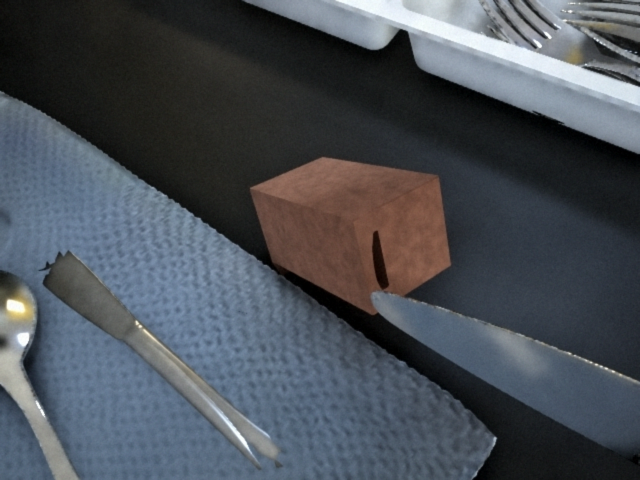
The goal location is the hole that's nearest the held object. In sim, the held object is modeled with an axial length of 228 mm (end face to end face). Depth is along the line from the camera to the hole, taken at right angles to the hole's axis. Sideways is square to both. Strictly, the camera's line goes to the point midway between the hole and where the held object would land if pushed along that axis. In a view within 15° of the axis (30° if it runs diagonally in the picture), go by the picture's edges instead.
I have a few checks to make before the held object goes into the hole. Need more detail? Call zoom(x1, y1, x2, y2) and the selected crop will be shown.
zoom(250, 130, 530, 410)
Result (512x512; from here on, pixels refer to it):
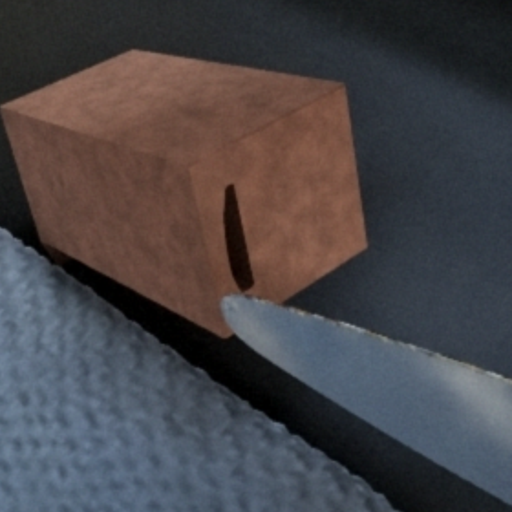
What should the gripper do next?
Shift the held object 10.2 mm toward the top of the picture. Then guide it straight in.
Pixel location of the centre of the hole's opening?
(235, 240)
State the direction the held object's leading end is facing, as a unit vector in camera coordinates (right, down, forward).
[-0.55, -0.22, 0.81]
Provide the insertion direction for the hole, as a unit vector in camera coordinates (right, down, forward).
[-0.56, -0.22, 0.80]
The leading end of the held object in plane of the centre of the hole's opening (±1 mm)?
no
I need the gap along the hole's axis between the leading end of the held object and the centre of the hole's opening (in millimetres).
3.7 mm
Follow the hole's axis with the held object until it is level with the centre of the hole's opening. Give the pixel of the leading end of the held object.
(207, 300)
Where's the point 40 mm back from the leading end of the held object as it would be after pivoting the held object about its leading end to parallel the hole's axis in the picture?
(448, 419)
